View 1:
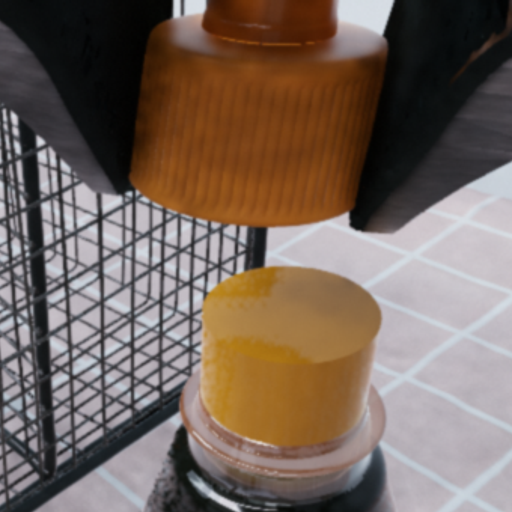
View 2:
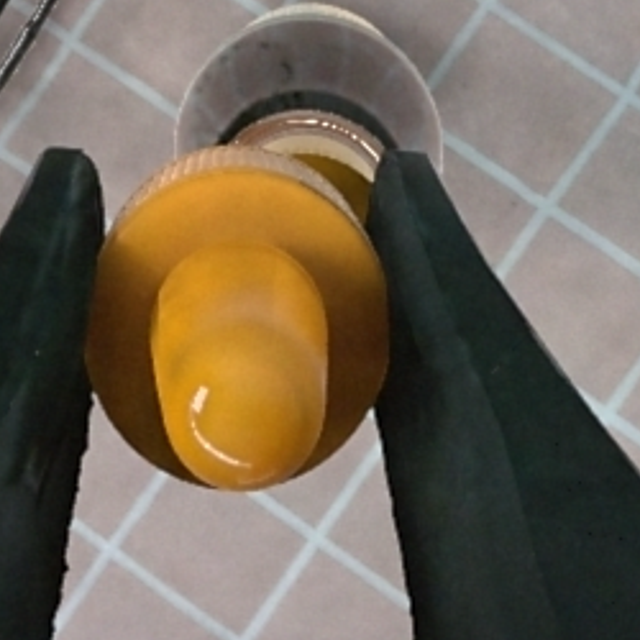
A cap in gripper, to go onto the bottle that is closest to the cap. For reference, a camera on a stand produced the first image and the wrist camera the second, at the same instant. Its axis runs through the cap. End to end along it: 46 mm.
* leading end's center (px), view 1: [242, 181]
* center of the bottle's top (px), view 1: [289, 311]
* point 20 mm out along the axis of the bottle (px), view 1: [300, 190]
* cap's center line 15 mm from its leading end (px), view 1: [259, 72]
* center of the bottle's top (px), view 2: [304, 247]
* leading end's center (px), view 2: [235, 285]
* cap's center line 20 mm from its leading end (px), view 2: [237, 329]
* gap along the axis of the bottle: 20 mm
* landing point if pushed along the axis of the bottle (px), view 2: [247, 235]
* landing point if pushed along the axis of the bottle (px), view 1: [236, 302]
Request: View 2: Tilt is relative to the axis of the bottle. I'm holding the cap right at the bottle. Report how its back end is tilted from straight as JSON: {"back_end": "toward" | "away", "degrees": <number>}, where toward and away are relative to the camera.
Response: {"back_end": "toward", "degrees": 7.5}
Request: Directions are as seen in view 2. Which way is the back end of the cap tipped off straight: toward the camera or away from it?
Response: The back end is tipped toward the camera.
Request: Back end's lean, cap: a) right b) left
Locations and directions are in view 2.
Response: a
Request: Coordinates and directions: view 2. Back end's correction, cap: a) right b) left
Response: b
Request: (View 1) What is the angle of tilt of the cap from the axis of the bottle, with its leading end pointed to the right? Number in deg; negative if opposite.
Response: -5.7
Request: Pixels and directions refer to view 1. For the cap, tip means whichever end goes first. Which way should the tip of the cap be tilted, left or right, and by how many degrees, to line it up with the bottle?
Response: Right, 5.7 degrees
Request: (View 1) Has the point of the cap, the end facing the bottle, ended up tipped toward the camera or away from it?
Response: Toward the camera
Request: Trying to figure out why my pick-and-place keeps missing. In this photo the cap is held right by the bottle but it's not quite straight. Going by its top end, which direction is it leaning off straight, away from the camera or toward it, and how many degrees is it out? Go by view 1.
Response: Away from the camera, 6.5°
